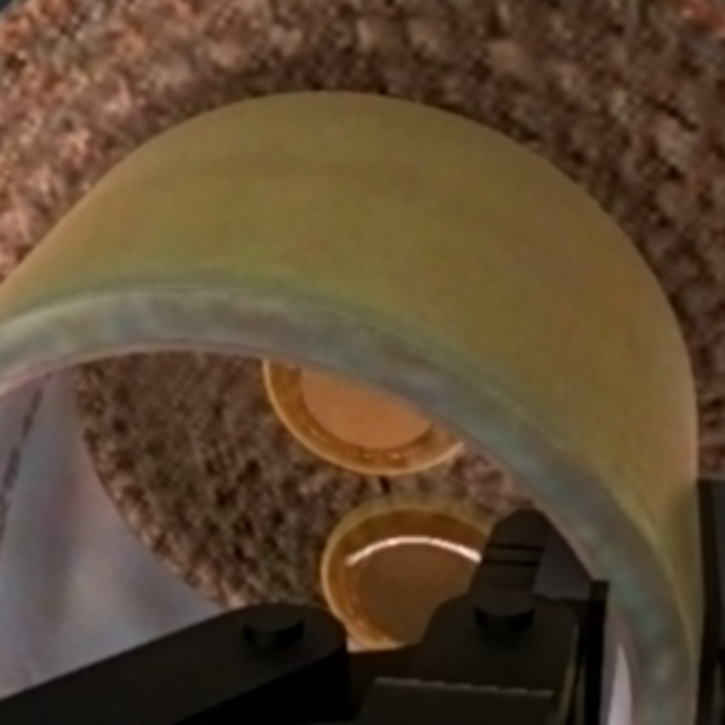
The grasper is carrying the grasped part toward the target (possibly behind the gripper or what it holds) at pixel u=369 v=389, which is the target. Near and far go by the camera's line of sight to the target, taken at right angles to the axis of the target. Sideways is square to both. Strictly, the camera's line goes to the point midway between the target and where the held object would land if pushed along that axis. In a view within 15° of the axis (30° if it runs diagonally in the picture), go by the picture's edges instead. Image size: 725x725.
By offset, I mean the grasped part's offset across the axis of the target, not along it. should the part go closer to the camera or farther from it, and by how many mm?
closer to the camera, 4.9 mm
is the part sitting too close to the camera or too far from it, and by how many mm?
too far from the camera, 4.9 mm
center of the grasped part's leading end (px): [349, 423]
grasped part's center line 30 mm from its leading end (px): [295, 561]
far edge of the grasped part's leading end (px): [257, 657]
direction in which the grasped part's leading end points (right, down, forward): [0.04, -0.53, 0.85]
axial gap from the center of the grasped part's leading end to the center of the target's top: 1.7 mm
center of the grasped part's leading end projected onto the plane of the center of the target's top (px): [352, 416]
